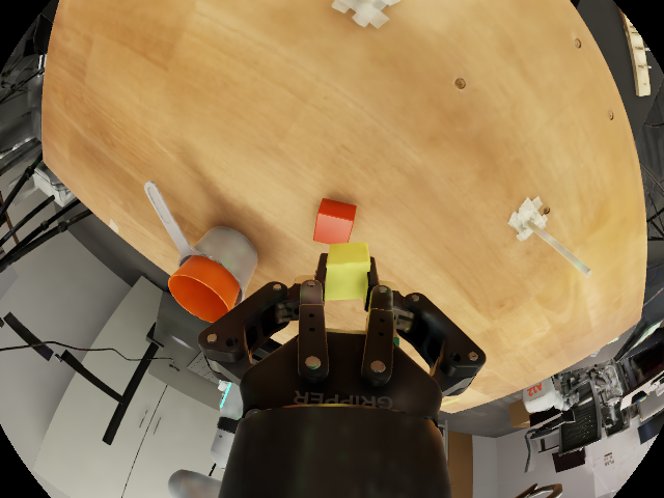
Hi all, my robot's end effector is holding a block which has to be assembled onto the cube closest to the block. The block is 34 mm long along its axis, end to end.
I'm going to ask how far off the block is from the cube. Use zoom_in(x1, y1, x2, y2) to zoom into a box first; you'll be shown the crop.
zoom_in(280, 190, 430, 340)
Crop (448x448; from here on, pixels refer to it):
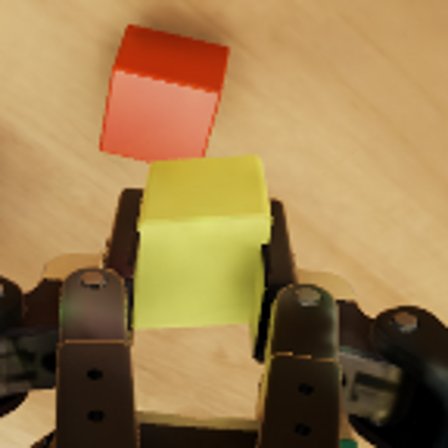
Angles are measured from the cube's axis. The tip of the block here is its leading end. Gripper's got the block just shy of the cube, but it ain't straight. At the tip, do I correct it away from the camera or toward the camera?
Toward
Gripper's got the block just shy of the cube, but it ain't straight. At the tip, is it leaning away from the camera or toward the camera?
Away
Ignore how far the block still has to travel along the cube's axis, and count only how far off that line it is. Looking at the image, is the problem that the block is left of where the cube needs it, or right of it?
It's right of it.
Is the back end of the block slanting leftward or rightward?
It slants rightward.
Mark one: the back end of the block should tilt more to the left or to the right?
left
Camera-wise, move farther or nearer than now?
Farther
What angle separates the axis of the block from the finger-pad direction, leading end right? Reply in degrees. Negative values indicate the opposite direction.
0
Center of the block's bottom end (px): (199, 206)
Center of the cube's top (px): (157, 123)
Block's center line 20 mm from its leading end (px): (198, 244)
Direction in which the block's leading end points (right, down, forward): [0.06, -0.40, 0.91]
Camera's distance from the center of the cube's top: 23.2 cm
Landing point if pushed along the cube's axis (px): (214, 123)
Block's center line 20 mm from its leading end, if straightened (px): (189, 261)
